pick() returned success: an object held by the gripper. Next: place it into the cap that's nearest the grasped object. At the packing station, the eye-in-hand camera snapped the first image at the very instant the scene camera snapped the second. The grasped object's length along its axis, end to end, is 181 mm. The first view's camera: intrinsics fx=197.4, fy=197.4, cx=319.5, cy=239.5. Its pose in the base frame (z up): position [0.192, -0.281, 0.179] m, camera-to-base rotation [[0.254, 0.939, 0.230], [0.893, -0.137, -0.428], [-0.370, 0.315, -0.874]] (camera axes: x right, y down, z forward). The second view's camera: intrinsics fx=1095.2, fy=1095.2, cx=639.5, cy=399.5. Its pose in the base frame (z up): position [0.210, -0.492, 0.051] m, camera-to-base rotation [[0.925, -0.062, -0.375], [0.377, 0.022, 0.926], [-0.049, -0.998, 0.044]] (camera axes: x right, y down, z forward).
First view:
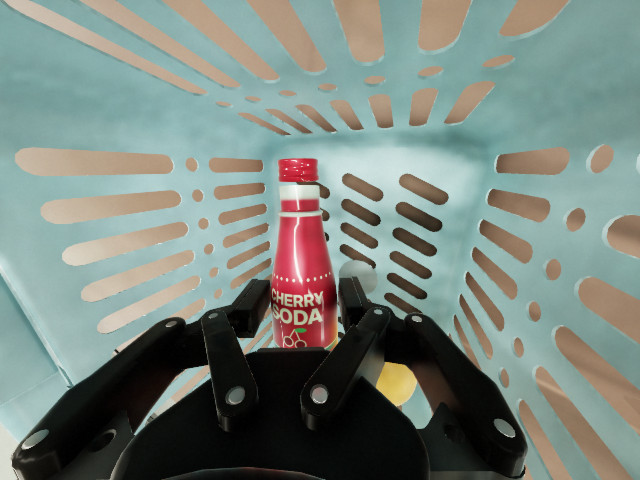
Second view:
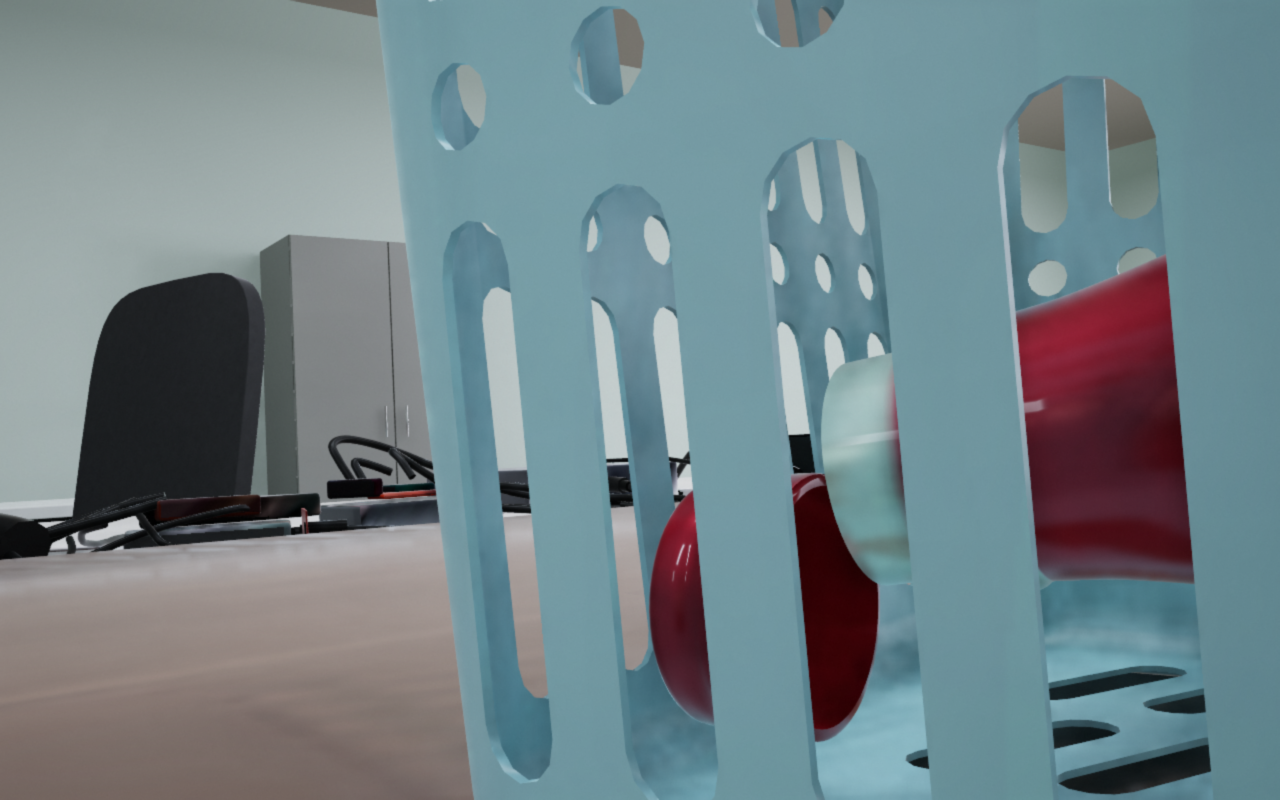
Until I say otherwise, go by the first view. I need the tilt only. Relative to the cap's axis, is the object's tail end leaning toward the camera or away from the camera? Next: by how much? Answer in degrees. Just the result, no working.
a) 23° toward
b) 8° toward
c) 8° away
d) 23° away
b
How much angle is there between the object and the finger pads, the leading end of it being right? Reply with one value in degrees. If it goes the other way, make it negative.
0
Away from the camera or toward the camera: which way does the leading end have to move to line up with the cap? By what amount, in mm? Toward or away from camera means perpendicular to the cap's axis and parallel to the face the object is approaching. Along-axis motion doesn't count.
Away, 18.0 mm
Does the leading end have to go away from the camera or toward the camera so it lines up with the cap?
Away
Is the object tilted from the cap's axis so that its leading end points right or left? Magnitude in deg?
Right, 1°
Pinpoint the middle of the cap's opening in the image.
(299, 181)
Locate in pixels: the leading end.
(299, 186)
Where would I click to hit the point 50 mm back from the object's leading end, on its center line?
(302, 253)
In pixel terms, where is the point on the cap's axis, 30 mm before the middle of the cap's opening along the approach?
(301, 217)
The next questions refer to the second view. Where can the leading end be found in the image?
(871, 472)
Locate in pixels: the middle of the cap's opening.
(827, 605)
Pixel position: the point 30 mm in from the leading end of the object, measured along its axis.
(1119, 431)
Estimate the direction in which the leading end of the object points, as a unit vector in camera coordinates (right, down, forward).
[-0.82, 0.19, 0.54]
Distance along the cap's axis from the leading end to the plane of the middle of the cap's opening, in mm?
3.1 mm
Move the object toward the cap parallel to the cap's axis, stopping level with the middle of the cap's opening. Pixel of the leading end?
(849, 472)
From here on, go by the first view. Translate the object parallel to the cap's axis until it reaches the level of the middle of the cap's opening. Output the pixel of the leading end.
(299, 182)
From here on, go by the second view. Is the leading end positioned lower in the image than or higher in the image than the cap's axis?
Higher
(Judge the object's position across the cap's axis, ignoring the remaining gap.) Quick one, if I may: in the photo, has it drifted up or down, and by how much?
Up, 16.6 mm
